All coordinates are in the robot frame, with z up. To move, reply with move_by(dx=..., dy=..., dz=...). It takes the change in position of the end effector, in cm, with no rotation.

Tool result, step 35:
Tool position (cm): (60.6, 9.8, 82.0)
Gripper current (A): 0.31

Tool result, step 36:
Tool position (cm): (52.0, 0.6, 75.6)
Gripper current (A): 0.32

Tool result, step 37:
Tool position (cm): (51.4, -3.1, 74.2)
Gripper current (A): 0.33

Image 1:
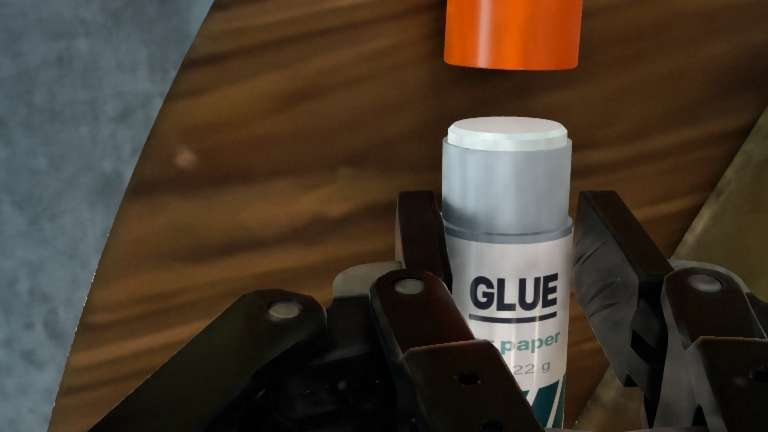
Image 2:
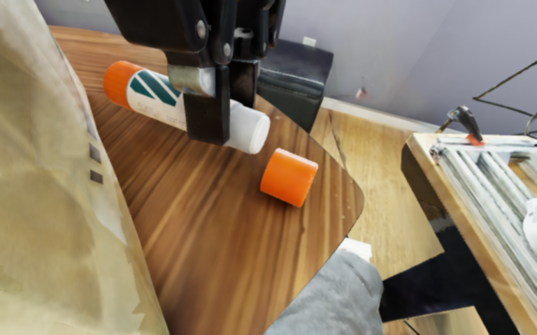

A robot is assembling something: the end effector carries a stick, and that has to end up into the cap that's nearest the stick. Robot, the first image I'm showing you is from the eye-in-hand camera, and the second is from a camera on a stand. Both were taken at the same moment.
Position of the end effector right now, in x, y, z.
(51.4, -3.1, 74.2)
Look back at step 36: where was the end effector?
(52.0, 0.6, 75.6)
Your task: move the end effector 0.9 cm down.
move_by(dx=0.0, dy=0.0, dz=-0.9)
